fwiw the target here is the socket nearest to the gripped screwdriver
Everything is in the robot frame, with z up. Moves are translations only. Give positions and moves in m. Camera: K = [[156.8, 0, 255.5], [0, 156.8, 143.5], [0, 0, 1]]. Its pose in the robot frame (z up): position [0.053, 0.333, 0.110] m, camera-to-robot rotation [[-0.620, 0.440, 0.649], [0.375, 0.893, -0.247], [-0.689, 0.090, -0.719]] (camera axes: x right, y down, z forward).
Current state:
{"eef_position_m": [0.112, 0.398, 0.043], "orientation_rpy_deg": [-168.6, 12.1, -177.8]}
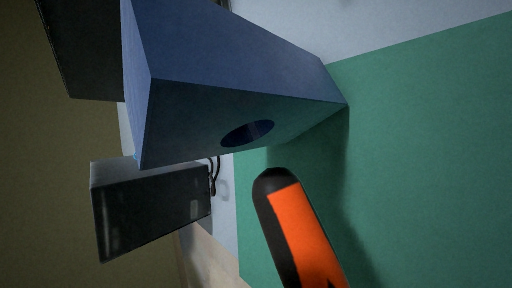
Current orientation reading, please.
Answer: [-168.6, 12.1, -177.8]
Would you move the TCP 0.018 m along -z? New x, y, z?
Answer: [0.112, 0.398, 0.025]
